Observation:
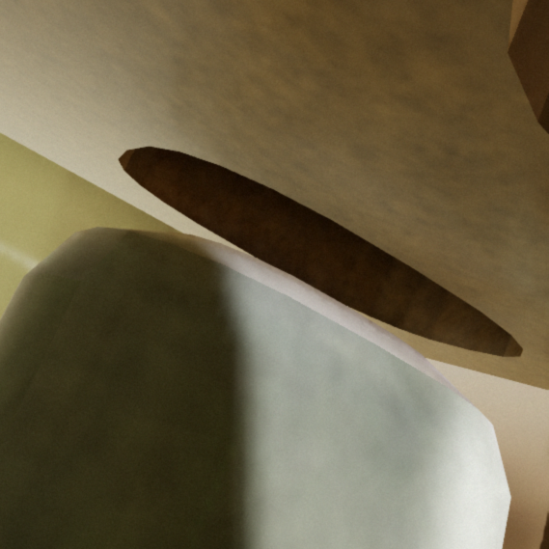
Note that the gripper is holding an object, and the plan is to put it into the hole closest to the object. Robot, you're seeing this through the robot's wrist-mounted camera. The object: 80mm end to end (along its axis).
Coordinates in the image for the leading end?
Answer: (286, 311)

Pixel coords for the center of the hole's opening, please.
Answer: (313, 259)

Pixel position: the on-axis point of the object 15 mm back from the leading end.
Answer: (229, 474)

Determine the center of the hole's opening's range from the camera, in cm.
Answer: 6.8 cm

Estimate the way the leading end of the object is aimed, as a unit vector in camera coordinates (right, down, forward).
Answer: [0.38, -0.85, 0.37]

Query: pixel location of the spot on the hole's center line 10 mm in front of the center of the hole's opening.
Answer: (275, 345)

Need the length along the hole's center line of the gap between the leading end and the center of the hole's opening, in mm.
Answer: 7.1 mm

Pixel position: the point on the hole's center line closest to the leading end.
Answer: (286, 320)

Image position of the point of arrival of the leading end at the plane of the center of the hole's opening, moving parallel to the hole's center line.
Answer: (316, 242)

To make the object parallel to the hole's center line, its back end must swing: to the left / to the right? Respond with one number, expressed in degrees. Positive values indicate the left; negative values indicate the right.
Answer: 4

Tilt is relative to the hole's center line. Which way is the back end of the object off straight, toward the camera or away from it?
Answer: Toward the camera, by 9°.

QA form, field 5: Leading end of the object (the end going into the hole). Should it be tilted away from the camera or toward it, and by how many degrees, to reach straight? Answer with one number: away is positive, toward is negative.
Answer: -9°

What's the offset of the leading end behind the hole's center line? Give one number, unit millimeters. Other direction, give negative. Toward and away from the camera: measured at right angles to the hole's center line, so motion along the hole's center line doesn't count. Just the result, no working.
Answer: -7.8

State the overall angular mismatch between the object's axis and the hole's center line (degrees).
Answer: 10°
